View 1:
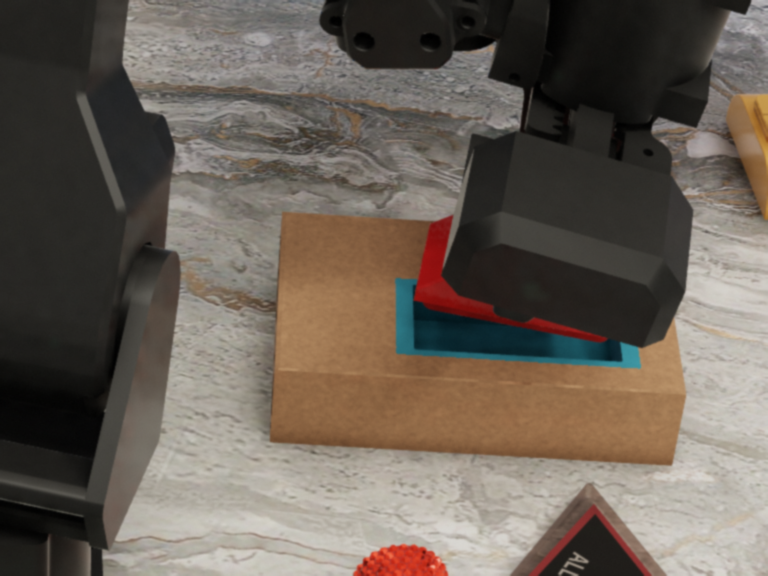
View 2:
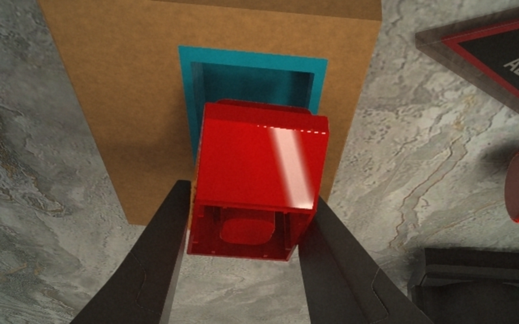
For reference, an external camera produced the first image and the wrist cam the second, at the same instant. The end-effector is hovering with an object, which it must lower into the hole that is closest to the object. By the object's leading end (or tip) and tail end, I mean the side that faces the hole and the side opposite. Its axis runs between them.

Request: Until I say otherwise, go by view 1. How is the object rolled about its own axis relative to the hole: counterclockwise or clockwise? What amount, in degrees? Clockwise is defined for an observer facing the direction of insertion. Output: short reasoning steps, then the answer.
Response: Across its leading end, its midline runs from (427, 280) to (610, 316)
Matched to the hole, that would run from (426, 290) to (611, 306)
So it's rolled about 9° clockwise
Answer: 9° clockwise
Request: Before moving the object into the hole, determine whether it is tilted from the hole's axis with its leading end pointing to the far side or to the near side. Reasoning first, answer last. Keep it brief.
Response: Leading end at (518, 298)
10 mm back along its center line: (523, 275)
If it were straight, that would be at (522, 273)
The difference has a component of 1.8 px to the near side
At about 1.92 px/mm, that's 1.8 / 1.92 = 0.9 mm
Its tail end leans asin(0.9 / 10) = 5° that way, so its leading end points to the far side
Answer: Far side
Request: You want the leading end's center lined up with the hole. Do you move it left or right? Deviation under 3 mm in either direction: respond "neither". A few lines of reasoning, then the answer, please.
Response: Leading end at (518, 298), hole at (516, 322)
Gap along the axis ≈ 9.7 mm
Pushed straight in, it lands at (515, 322)
Its miss has a component of 0.8 px left
Scale that way ≈ 3.17 px/mm
Offset = 0.8 / 3.17 = 0.3 mm
Answer: neither
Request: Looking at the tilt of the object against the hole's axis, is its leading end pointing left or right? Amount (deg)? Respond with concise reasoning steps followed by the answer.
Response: Leading end at (518, 298)
10 mm back along its center line: (523, 275)
If it were straight, that would be at (522, 273)
The difference has a component of 1.7 px right
At about 3.22 px/mm, that's 1.7 / 3.22 = 0.5 mm
Its tail end leans asin(0.5 / 10) = 3° that way, so its leading end points left
Answer: 3° left
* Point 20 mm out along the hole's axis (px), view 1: (523, 272)
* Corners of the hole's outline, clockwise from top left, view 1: (412, 284), (614, 296), (622, 361), (414, 349)
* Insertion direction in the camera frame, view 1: [-0.08, 0.79, 0.60]
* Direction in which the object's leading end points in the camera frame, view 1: [-0.12, 0.72, 0.68]
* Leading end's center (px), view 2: (247, 164)
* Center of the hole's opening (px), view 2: (250, 138)
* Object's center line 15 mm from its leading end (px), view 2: (247, 207)
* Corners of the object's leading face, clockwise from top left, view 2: (214, 96), (315, 107), (270, 214), (195, 207)
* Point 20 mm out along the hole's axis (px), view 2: (243, 193)
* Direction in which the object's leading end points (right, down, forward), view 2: [-0.01, -0.82, 0.57]
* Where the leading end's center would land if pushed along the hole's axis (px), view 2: (250, 138)
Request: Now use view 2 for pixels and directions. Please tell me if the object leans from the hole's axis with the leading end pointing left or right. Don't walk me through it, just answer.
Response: Left
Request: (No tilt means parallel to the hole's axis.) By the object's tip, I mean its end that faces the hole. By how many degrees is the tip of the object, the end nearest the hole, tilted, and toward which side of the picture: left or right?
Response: 6° to the left
